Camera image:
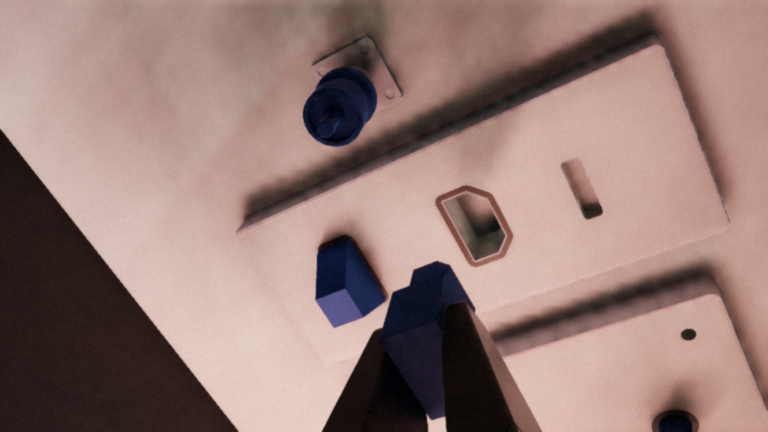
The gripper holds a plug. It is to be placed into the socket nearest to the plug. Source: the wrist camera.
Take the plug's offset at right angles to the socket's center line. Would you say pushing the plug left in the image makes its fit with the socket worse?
Yes

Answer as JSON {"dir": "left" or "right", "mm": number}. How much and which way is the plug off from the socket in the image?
{"dir": "left", "mm": 5.1}

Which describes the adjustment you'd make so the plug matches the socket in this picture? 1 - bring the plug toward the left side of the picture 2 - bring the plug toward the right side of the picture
2

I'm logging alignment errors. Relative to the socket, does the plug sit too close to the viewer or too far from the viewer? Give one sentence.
It sits too far from the viewer.

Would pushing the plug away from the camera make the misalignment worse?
Yes

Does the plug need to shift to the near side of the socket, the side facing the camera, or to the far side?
near
